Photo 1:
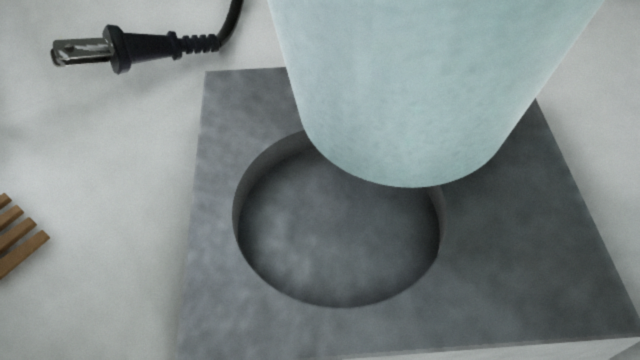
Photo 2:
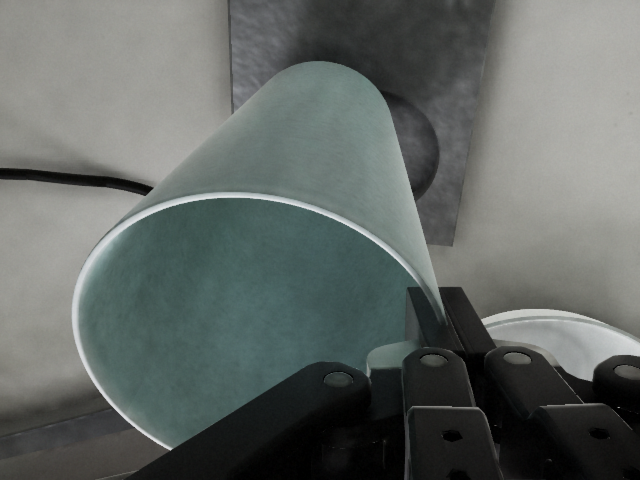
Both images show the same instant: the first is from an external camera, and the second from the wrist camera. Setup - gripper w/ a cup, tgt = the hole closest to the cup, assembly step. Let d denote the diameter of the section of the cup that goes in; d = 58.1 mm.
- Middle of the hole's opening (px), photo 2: (368, 156)
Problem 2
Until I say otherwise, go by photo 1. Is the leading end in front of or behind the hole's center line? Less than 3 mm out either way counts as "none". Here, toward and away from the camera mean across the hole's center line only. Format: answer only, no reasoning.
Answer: Behind
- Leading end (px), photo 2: (321, 129)
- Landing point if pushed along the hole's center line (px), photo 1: (393, 148)
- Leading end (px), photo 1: (401, 107)
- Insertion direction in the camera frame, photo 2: [0.12, -0.54, 0.83]
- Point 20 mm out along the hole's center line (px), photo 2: (365, 178)
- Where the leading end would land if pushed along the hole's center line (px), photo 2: (326, 112)
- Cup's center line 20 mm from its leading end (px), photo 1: (411, 48)
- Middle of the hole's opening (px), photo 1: (338, 204)
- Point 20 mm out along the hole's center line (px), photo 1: (340, 160)
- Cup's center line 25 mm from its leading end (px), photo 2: (313, 157)
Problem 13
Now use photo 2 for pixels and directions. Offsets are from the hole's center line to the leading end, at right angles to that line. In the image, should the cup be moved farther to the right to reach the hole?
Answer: Yes
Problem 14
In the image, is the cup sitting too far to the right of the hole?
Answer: No
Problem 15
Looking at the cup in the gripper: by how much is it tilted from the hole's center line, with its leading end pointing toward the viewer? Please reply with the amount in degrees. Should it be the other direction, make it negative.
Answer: +0.7
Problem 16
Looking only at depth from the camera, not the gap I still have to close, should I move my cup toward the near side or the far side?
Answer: Toward the far side.
